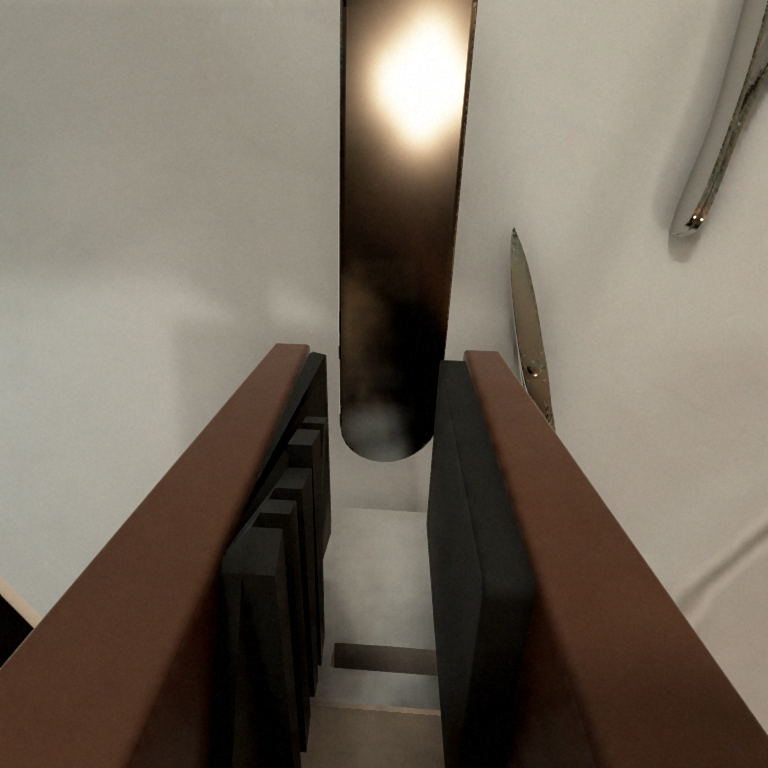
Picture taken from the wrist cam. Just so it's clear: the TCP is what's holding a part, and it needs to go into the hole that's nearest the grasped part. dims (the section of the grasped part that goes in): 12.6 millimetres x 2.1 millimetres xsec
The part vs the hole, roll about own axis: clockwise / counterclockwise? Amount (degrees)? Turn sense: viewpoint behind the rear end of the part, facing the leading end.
10 degrees counterclockwise

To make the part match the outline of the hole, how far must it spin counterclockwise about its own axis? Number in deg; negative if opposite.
-10

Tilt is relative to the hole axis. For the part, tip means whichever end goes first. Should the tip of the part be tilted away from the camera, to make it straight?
No

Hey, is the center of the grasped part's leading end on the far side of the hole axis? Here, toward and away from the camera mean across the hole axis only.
yes

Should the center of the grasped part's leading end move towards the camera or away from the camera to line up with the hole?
towards

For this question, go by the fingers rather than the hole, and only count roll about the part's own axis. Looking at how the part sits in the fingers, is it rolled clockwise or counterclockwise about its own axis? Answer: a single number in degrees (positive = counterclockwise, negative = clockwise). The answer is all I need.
8
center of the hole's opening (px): (392, 659)
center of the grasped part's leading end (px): (387, 456)
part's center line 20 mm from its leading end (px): (393, 323)
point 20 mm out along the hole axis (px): (401, 509)
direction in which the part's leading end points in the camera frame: [-0.03, 0.84, 0.55]
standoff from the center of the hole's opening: 17 mm
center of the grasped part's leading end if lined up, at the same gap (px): (400, 531)
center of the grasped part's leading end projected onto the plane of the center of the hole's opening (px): (381, 563)
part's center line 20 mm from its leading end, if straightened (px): (394, 310)
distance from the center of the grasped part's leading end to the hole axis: 17 mm
